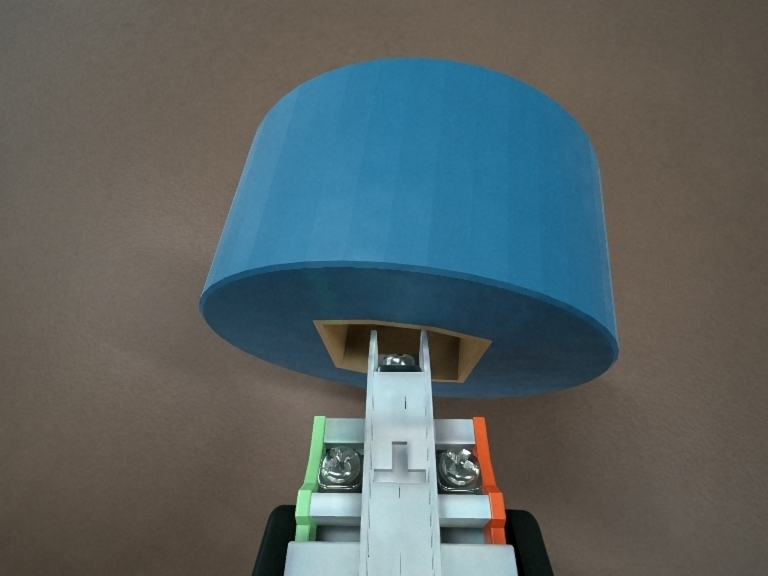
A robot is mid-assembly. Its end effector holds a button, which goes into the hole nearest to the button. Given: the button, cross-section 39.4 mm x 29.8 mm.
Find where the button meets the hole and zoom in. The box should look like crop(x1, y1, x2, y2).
crop(100, 136, 540, 576)
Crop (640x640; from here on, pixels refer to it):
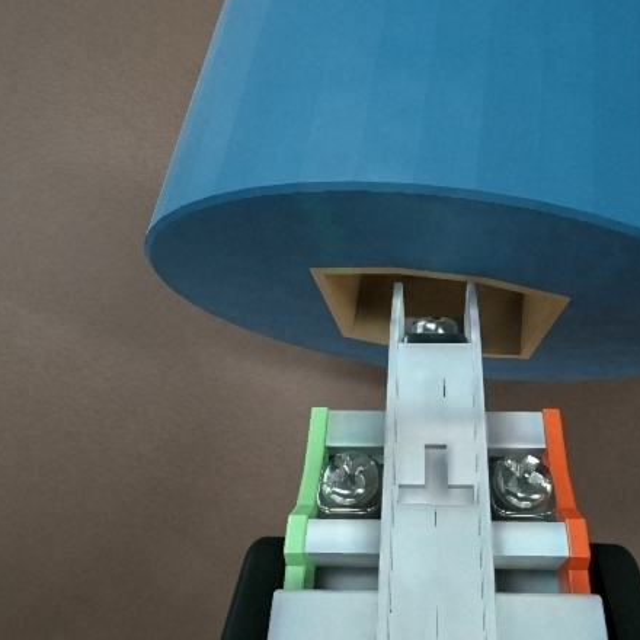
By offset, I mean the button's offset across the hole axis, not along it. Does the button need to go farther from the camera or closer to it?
Farther from the camera, by 8.5 mm.
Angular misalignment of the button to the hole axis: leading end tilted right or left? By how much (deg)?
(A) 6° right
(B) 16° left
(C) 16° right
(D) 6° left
D
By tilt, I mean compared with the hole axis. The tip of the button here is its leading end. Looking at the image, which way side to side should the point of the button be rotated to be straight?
Right
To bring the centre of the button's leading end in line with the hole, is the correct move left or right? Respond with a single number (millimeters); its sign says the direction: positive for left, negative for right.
0.0
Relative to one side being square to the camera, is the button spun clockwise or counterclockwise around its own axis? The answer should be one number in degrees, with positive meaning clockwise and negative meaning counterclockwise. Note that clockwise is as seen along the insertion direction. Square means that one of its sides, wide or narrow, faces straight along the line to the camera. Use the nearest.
0
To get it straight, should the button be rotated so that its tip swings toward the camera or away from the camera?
Toward the camera
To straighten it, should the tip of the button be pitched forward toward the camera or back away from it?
The tip should be pitched forward toward the camera.
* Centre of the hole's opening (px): (436, 320)
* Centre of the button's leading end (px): (434, 339)
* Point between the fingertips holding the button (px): (437, 585)
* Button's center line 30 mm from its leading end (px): (435, 566)
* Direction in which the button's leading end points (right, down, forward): [0.02, -0.78, 0.63]
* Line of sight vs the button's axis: 62°
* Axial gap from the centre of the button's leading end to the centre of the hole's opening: 5.2 mm
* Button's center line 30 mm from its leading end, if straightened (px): (408, 567)
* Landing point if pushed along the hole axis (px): (437, 305)
